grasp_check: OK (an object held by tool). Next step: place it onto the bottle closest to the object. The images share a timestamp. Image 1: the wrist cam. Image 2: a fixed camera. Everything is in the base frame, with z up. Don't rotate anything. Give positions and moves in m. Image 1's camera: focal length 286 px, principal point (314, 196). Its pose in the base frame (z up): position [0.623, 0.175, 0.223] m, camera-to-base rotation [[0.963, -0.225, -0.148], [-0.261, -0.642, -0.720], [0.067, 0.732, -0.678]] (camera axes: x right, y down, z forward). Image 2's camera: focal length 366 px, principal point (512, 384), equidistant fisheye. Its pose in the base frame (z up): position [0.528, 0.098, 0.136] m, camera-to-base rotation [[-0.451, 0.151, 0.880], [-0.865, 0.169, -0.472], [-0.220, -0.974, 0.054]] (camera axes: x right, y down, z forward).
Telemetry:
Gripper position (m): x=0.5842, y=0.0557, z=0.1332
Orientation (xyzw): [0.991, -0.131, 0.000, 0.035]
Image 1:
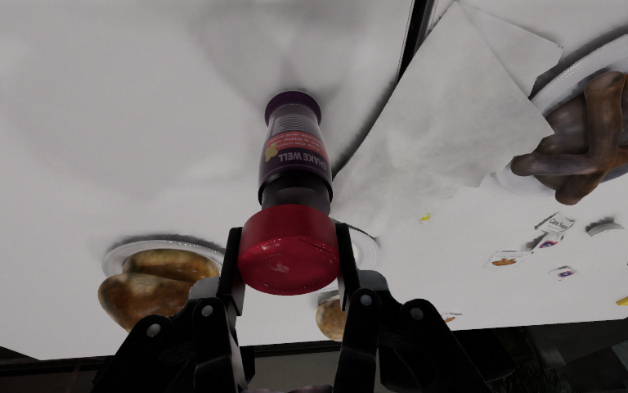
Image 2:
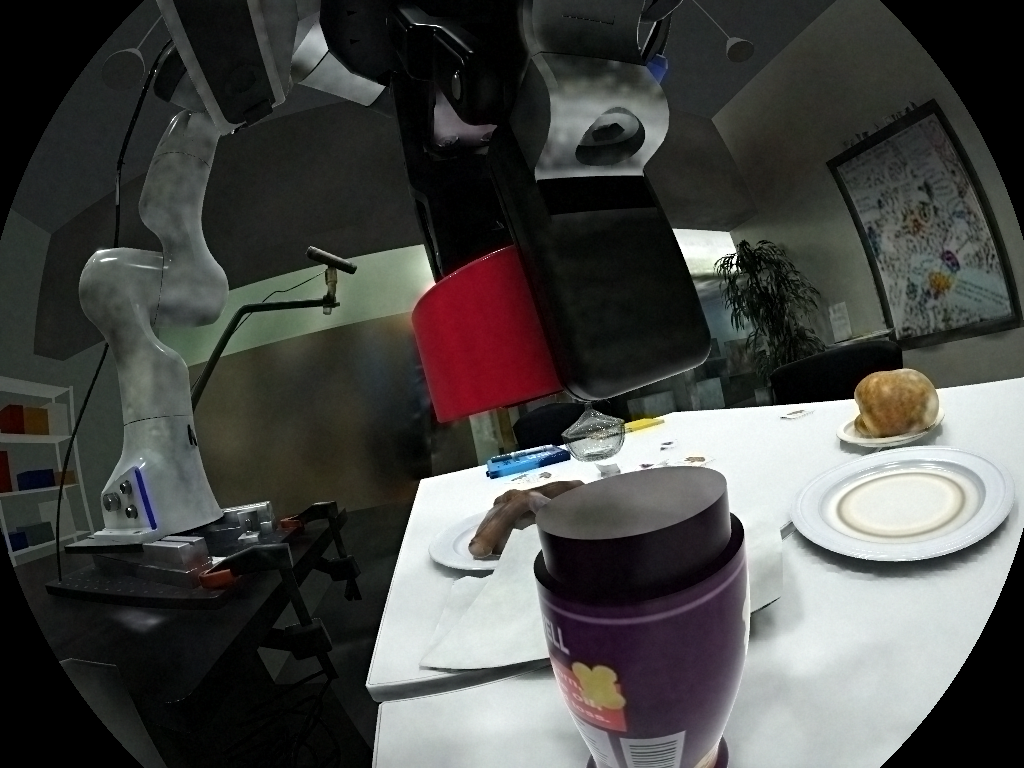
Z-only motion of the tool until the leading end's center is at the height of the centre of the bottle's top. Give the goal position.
x=0.5842, y=0.0557, z=0.1072
